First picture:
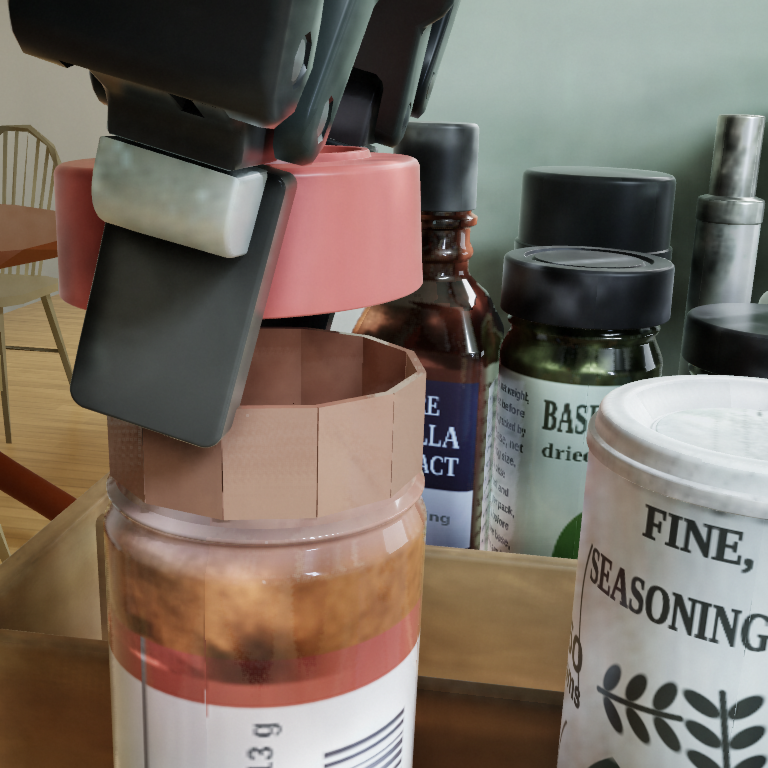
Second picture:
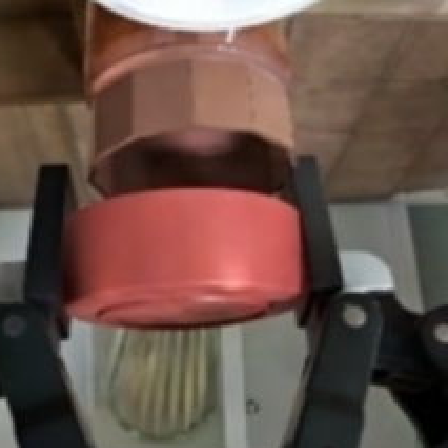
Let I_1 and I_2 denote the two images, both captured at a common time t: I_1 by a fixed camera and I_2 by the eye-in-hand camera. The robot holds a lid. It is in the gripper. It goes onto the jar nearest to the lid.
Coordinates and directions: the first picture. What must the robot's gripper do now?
Swing the lid's rear end 2° right, pivoting on its leading end. Move the lid 3.5 mm right and 4.8 mm closer to the camera. Then slide it straight on.
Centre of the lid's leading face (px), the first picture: (245, 284)
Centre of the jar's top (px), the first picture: (267, 361)
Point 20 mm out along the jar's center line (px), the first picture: (267, 234)
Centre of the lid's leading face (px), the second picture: (180, 230)
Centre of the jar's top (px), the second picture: (193, 176)
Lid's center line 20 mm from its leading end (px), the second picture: (184, 314)
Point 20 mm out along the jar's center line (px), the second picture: (198, 258)
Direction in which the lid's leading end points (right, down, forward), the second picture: [-0.04, -0.91, 0.41]
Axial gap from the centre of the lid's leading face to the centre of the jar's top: 11.4 mm
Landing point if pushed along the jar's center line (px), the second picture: (178, 185)
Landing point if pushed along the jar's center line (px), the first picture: (245, 353)

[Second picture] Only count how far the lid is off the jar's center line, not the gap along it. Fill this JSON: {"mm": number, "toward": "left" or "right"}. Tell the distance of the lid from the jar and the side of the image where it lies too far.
{"mm": 3.7, "toward": "left"}
